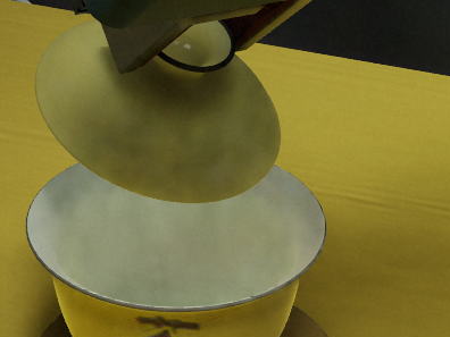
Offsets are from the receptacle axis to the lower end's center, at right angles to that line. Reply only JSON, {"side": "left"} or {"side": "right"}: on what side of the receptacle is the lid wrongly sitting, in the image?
{"side": "left"}

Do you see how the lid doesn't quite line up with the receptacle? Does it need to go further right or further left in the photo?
It needs to go further right.

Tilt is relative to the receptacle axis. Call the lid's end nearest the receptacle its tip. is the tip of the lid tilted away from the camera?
yes

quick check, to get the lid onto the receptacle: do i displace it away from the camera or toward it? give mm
toward the camera, 3.1 mm

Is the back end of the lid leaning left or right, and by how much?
Right, 16°
